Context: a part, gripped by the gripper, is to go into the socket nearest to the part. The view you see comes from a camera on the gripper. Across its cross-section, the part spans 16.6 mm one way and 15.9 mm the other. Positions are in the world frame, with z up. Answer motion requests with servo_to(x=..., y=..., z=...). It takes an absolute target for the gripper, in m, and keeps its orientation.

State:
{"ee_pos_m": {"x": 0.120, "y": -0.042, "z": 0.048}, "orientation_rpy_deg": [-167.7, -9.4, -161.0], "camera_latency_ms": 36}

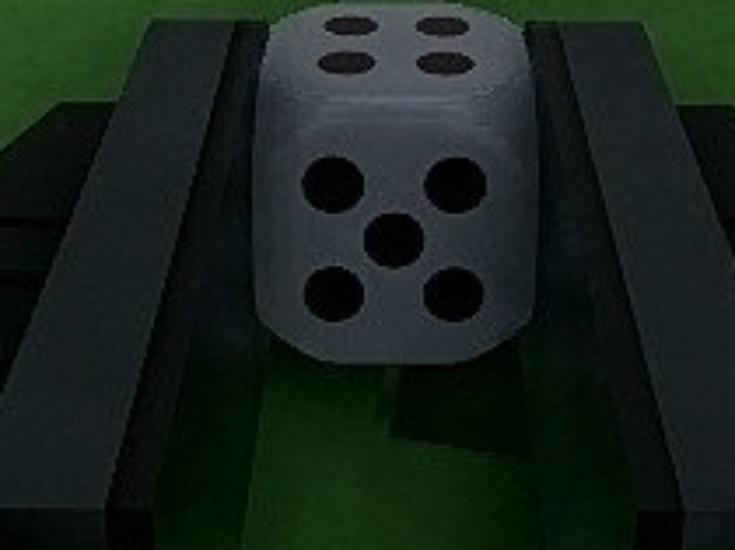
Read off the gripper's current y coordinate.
-0.042 m
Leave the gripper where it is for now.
servo_to(x=0.120, y=-0.042, z=0.048)
